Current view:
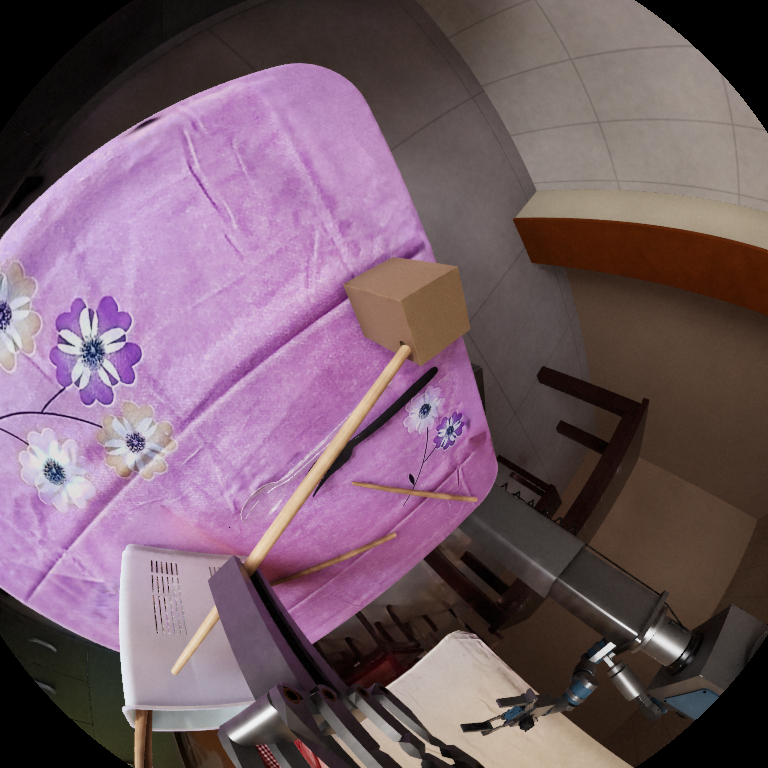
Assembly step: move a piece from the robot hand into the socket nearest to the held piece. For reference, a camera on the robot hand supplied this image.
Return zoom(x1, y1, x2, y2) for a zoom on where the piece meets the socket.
zoom(340, 300, 440, 400)
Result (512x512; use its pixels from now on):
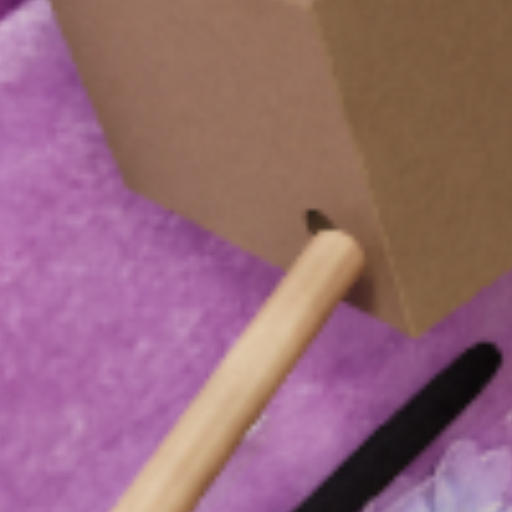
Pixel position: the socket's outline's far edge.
[315, 242]
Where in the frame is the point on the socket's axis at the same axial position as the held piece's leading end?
[318, 240]
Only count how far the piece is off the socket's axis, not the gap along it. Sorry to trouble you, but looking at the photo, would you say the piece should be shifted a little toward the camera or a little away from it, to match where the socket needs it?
away
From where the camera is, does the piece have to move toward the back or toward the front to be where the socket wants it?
back
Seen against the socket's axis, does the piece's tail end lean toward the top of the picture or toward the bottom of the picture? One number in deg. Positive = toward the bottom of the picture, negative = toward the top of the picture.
14
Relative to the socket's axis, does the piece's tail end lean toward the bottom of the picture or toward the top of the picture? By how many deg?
14° down
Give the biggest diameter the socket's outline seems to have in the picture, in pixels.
62
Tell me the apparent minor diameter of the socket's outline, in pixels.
25
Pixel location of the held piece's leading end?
[341, 250]
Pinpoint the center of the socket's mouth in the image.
[325, 235]
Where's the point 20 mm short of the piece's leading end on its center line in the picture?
[268, 351]
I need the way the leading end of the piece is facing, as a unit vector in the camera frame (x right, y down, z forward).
[0.50, -0.69, 0.52]
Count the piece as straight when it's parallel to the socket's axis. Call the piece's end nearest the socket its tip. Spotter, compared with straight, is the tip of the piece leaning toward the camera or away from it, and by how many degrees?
Away from the camera, 16°
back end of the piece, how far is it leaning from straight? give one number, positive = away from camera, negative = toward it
-16°
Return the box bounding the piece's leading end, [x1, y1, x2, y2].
[315, 227, 367, 272]
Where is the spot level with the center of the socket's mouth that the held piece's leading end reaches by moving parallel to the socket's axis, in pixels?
[348, 245]
